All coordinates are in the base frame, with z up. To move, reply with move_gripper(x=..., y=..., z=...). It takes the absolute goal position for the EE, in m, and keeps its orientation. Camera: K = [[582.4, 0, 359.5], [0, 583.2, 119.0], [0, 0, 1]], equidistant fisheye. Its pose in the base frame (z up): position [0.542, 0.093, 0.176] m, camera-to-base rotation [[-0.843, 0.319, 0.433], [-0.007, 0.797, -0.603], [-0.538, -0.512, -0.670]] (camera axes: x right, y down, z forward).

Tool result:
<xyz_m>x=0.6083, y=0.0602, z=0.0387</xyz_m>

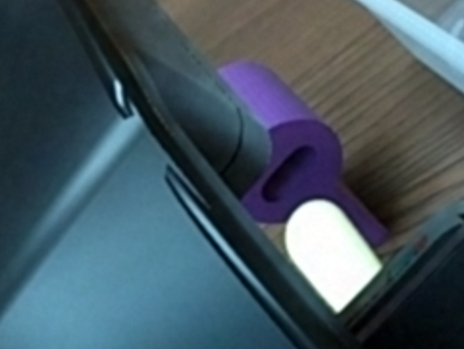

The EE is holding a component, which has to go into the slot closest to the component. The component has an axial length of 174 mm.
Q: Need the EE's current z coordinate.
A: 0.0387
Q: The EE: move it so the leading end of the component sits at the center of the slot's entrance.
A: move_gripper(x=0.6174, y=0.0401, z=0.0353)
